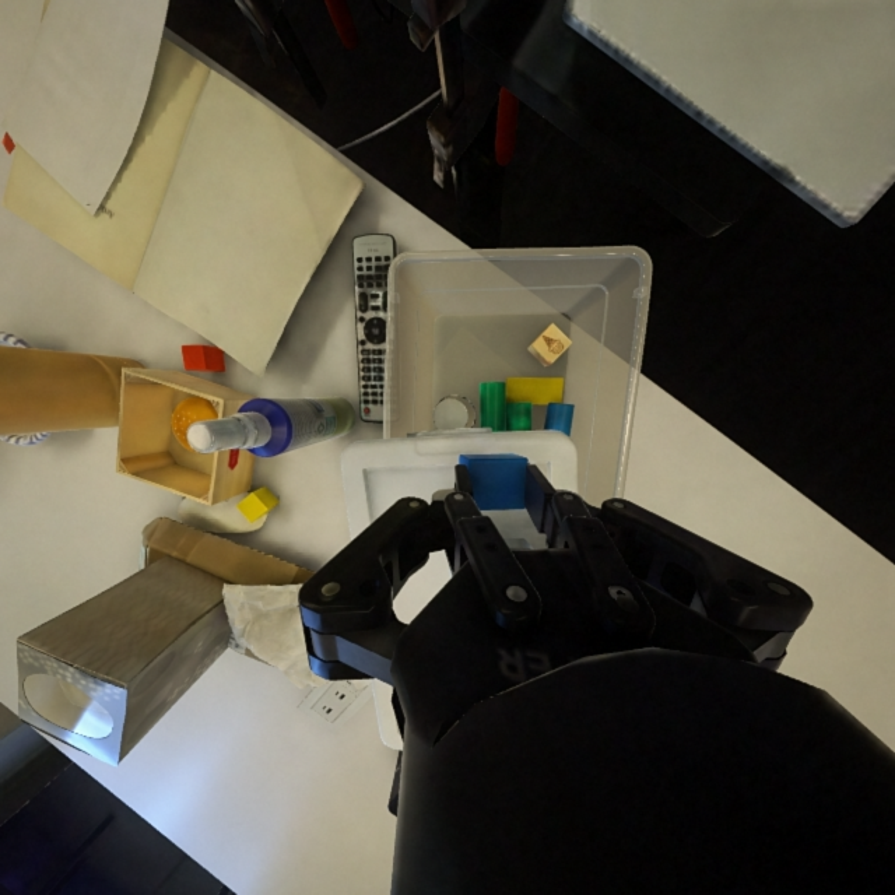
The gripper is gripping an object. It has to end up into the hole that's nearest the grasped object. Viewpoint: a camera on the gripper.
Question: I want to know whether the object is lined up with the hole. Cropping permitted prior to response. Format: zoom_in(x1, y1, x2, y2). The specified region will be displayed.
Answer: zoom_in(420, 400, 600, 580)
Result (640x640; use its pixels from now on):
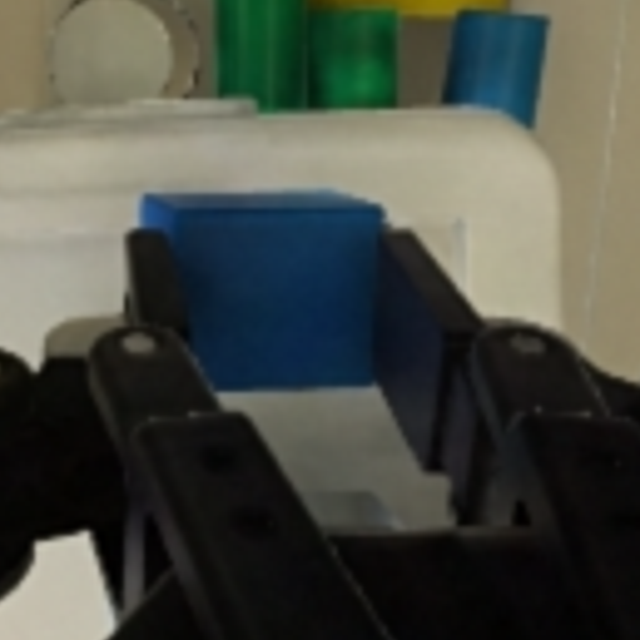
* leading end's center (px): [252, 375]
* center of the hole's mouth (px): [287, 517]
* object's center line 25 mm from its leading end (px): [259, 227]
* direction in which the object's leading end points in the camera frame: [-0.02, 0.99, 0.14]
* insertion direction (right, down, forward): [-0.01, 0.98, 0.18]
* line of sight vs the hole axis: 62°
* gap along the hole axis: 21.9 mm
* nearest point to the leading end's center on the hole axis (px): [293, 390]

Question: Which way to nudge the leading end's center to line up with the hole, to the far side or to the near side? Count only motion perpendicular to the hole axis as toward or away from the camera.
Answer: near side

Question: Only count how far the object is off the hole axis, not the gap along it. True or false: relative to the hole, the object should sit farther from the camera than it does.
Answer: False

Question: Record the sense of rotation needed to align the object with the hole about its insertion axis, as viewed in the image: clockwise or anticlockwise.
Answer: clockwise

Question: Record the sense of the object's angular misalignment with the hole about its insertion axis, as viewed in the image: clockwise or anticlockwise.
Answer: anticlockwise

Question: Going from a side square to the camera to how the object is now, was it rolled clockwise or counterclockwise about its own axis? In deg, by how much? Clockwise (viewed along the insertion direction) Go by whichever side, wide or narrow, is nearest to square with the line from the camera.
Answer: counterclockwise, 18°

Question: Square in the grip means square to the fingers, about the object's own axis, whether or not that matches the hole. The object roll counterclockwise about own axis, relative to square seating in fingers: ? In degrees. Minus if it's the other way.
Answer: 7

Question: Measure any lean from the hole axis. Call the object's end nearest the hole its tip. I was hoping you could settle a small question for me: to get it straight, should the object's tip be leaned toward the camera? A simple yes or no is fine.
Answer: No

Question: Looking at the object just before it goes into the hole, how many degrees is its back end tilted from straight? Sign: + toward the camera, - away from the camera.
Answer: -2°
